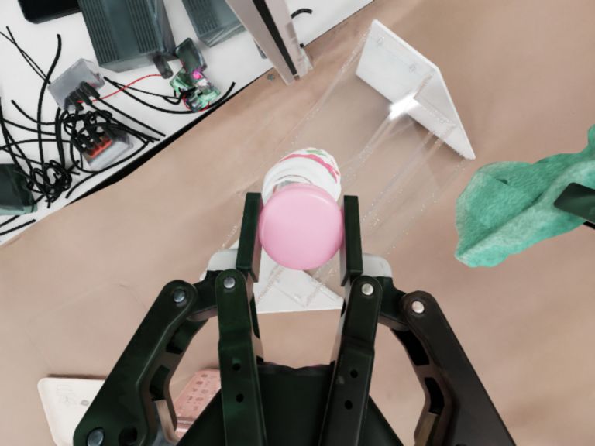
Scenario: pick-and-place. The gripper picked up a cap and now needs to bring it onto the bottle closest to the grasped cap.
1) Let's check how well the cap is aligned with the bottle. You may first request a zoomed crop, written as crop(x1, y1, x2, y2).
crop(220, 160, 370, 310)
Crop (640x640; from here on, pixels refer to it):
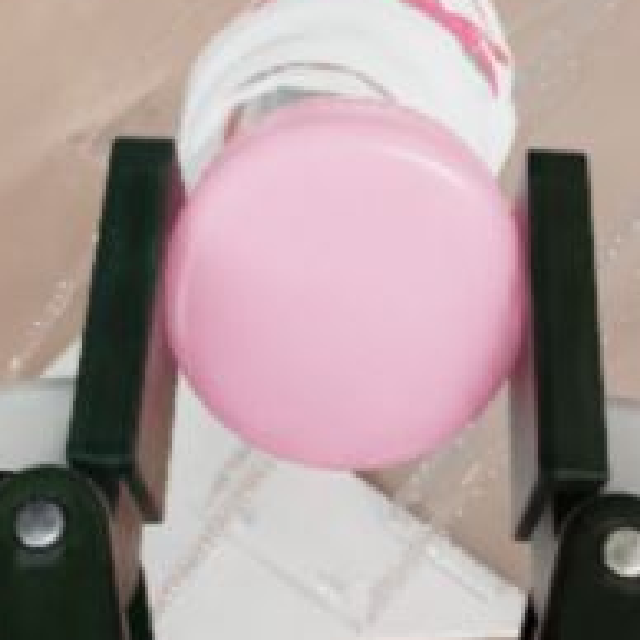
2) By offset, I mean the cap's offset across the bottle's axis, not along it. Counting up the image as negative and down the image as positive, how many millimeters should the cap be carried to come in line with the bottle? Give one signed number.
-2.5 mm
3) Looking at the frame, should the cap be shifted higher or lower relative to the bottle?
Higher
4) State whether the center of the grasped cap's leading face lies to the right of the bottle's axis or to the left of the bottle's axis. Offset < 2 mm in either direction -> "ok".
Right
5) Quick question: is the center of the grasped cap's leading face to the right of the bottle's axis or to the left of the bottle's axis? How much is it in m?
Right, 0.0092 m
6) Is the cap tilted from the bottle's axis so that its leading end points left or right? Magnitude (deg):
Left, 4°
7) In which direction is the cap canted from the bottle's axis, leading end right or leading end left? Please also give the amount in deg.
Left, 4°
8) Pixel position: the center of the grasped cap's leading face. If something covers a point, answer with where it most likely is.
x=347, y=265
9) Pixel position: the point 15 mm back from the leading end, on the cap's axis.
x=344, y=301
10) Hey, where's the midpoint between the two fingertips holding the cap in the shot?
x=350, y=178
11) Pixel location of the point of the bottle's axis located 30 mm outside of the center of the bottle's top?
x=263, y=251
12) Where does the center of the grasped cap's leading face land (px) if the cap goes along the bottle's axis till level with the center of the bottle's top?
x=364, y=220
